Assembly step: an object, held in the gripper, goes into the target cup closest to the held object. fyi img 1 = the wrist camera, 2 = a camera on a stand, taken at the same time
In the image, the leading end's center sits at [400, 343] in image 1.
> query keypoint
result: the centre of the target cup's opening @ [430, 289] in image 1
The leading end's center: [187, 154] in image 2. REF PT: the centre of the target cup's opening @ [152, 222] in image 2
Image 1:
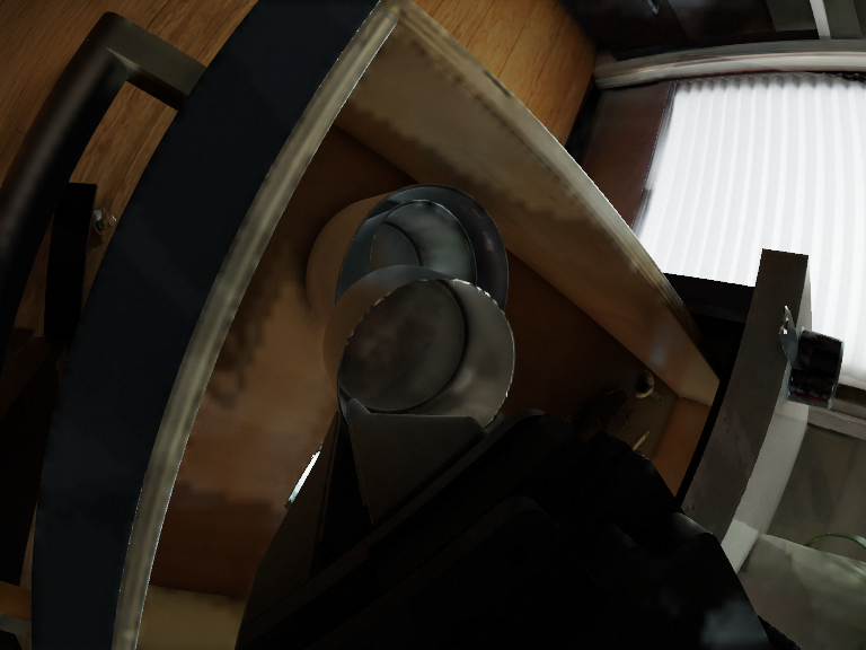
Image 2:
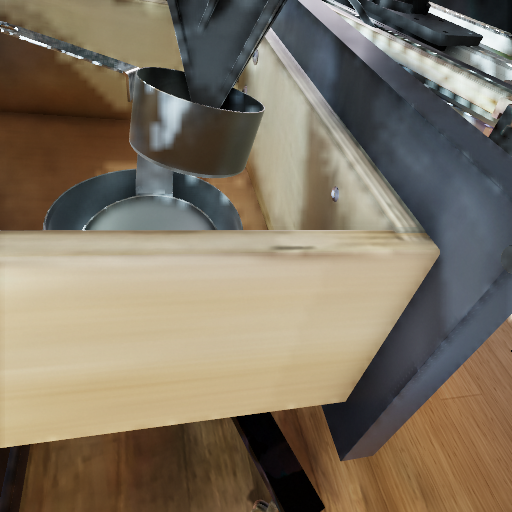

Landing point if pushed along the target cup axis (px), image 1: [372, 331]
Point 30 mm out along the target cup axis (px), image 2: [152, 162]
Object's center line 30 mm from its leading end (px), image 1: [435, 375]
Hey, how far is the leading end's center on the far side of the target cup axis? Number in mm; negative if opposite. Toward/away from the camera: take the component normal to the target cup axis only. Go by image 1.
-20.1
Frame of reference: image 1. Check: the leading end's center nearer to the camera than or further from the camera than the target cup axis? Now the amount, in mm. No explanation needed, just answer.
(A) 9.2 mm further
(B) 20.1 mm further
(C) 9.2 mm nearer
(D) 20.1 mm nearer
D
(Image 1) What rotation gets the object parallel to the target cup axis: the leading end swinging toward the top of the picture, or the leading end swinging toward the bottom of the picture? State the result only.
Down
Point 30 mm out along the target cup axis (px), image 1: [480, 300]
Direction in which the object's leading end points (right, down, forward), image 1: [-0.39, -0.26, 0.88]
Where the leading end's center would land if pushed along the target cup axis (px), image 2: [184, 190]
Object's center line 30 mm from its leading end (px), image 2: [202, 88]
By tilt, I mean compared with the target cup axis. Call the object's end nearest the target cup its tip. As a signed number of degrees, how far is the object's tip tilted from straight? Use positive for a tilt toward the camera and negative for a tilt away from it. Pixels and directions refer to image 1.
-11°
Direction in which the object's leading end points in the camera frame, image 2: [-0.30, 0.81, 0.50]
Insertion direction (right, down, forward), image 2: [-0.18, 0.72, 0.67]
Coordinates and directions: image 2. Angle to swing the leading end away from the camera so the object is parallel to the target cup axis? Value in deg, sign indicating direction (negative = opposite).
10
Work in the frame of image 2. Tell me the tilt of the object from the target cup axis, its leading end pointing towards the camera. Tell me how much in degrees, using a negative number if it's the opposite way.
10
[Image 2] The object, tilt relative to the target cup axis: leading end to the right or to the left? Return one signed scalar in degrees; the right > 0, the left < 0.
-8
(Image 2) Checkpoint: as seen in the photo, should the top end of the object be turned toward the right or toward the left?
left
